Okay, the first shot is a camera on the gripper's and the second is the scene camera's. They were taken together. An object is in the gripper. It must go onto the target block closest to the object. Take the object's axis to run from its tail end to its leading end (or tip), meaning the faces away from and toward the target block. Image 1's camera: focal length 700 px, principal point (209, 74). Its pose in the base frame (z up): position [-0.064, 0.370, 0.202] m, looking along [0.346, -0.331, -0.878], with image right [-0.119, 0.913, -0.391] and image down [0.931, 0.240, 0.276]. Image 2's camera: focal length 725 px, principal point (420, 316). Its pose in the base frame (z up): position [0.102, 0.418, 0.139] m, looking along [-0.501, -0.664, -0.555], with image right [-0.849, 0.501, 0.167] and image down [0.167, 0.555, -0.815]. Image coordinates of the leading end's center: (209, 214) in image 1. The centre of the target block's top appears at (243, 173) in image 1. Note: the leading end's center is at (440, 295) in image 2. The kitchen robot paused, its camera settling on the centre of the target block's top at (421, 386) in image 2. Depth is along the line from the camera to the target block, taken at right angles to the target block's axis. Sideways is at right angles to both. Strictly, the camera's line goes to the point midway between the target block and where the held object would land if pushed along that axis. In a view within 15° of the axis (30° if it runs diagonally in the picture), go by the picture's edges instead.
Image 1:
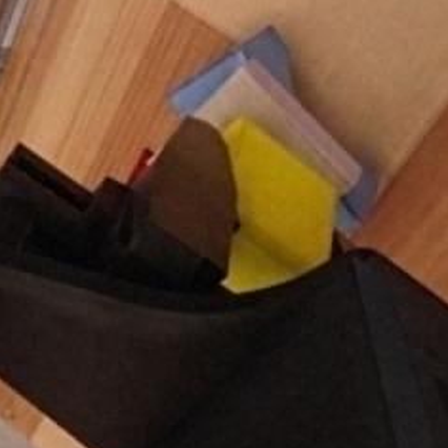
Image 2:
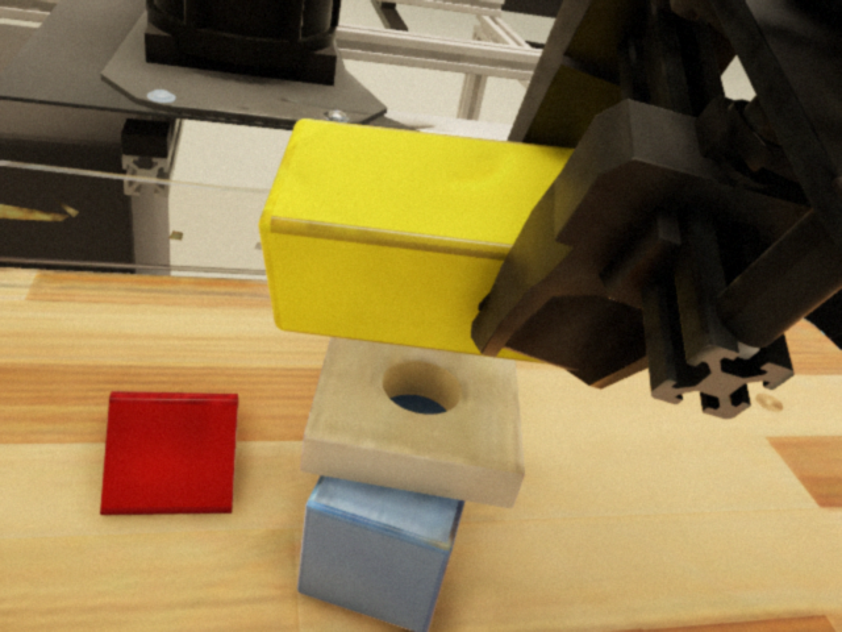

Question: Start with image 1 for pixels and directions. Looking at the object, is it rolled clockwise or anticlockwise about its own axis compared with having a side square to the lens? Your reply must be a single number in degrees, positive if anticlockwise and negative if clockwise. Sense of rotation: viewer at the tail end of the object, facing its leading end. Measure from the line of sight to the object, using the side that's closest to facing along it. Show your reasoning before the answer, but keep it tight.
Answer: Across its leading end, its midline runs from (164, 180) to (254, 246)
Square to the camera, that would run from (154, 196) to (266, 232)
So it's rolled about 26° clockwise
So: -26

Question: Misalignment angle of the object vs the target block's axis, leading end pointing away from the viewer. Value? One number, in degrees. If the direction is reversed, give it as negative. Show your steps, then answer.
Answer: Leading end at (209, 214)
10 mm back along its center line: (200, 245)
If it were straight, that would be at (192, 234)
The difference has a component of 4.4 px away from the viewer
At about 3.47 px/mm, that's 4.4 / 3.47 = 1.3 mm
Its tail end leans asin(1.3 / 10) = 7° that way, so its leading end points toward the viewer
So: -7

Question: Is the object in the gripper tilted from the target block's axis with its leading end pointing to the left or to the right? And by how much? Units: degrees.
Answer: left, 17°

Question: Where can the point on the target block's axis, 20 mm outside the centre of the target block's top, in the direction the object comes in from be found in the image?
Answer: (215, 206)

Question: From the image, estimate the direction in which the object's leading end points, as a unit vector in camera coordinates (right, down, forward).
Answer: [0.22, -0.54, 0.81]

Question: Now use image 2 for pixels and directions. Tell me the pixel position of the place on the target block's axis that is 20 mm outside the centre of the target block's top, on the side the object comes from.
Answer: (437, 310)

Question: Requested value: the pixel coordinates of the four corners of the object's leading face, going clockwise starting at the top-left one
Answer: (307, 227), (590, 261), (594, 374), (274, 333)

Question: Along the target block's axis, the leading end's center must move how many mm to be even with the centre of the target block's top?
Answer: 23.7 mm

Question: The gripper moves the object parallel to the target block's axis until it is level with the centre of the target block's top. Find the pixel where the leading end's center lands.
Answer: (420, 387)

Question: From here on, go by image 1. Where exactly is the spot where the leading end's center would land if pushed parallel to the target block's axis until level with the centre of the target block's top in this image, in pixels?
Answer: (244, 174)
